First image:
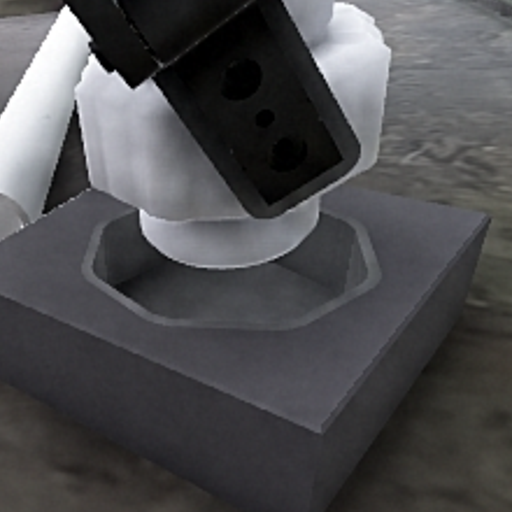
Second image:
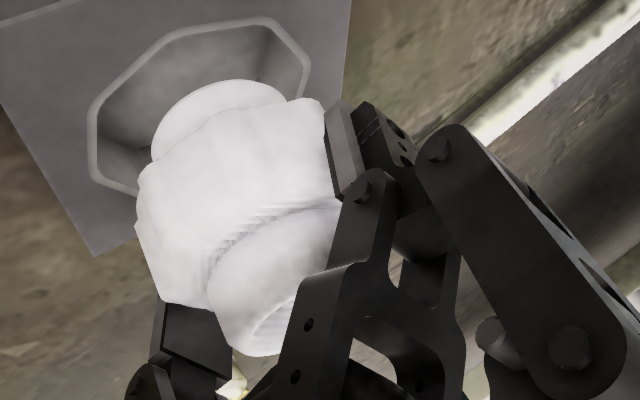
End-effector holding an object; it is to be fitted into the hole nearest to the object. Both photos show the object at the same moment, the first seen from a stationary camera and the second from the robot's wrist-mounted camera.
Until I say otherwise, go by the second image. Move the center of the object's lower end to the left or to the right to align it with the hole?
left

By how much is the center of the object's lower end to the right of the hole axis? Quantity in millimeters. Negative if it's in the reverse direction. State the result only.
2

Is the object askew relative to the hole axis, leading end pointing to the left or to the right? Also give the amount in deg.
right, 5°

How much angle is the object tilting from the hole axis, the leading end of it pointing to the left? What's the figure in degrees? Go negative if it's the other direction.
-5

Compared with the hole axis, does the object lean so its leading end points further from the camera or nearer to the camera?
further
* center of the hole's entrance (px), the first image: (223, 247)
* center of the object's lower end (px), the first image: (226, 224)
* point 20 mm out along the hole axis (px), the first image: (227, 175)
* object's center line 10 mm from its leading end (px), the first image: (225, 189)
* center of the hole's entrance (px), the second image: (205, 118)
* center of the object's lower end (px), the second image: (219, 128)
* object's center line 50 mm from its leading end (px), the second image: (287, 266)
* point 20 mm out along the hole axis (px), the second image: (235, 165)
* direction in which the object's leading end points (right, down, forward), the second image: [-0.43, -0.77, 0.47]
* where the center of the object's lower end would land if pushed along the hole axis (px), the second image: (210, 115)
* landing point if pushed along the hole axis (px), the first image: (225, 244)

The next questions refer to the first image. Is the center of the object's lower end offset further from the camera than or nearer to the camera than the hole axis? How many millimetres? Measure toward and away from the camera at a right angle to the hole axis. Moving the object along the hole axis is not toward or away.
further, 2 mm

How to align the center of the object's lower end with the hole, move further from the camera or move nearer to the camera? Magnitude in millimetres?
nearer, 2 mm
